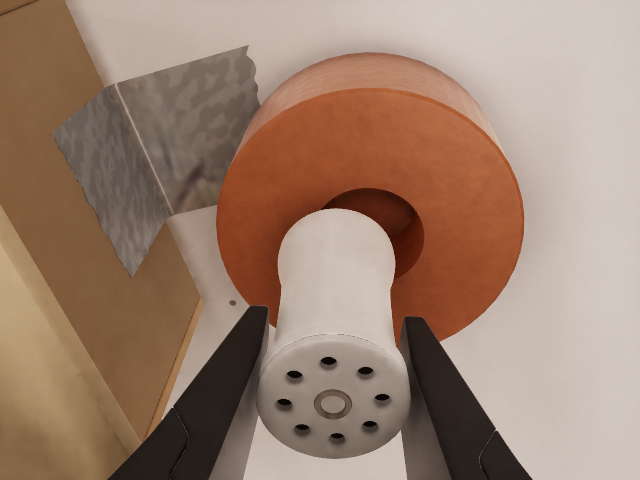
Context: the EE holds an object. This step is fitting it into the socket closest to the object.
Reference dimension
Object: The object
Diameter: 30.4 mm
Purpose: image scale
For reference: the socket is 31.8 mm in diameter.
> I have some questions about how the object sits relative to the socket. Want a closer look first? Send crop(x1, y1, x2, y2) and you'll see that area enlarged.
crop(150, 110, 520, 480)
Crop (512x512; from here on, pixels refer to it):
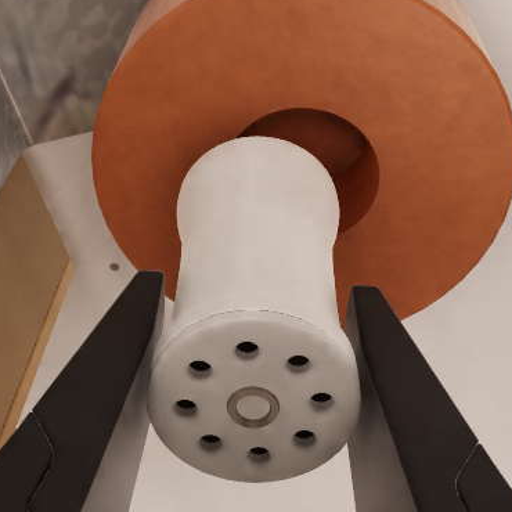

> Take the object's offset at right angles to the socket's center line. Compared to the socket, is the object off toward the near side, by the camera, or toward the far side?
Toward the near side, 1.6 mm.

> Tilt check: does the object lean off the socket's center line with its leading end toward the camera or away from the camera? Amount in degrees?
Away, 1.9°

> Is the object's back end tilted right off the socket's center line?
Yes

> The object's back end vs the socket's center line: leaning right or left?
Right
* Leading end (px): (258, 204)
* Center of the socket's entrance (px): (301, 178)
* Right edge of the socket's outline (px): (379, 181)
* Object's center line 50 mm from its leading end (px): (253, 380)
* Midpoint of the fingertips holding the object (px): (248, 299)
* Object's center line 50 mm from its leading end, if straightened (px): (243, 388)
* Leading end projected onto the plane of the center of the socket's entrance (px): (260, 170)
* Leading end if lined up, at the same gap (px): (301, 213)
